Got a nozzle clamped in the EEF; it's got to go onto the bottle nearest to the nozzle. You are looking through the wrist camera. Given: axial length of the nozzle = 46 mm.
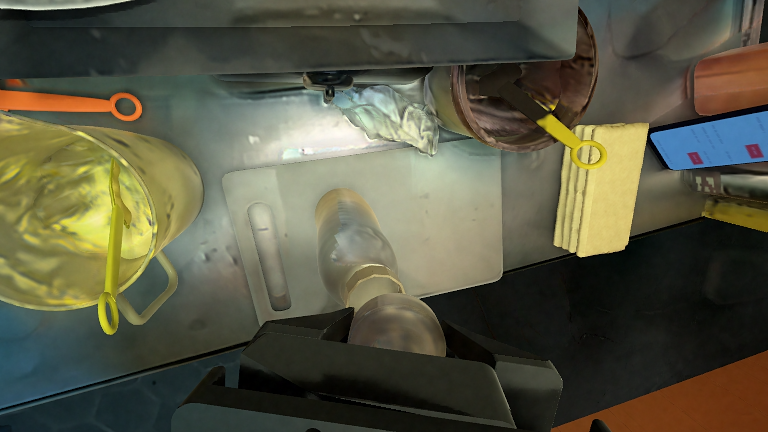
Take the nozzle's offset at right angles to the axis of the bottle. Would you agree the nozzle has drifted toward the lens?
Yes

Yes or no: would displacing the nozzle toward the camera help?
No

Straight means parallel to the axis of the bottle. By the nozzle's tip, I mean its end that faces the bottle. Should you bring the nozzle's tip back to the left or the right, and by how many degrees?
The left, 11.8°

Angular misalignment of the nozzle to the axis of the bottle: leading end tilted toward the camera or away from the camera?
Away
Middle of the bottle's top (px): (376, 302)
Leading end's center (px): (395, 333)
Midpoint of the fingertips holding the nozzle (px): (396, 325)
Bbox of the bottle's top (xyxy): [346, 274, 406, 329]
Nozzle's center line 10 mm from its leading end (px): (394, 343)
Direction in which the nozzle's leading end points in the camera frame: [0.05, -0.15, 0.99]
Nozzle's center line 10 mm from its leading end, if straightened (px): (400, 345)
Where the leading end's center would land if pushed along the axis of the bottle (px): (375, 286)
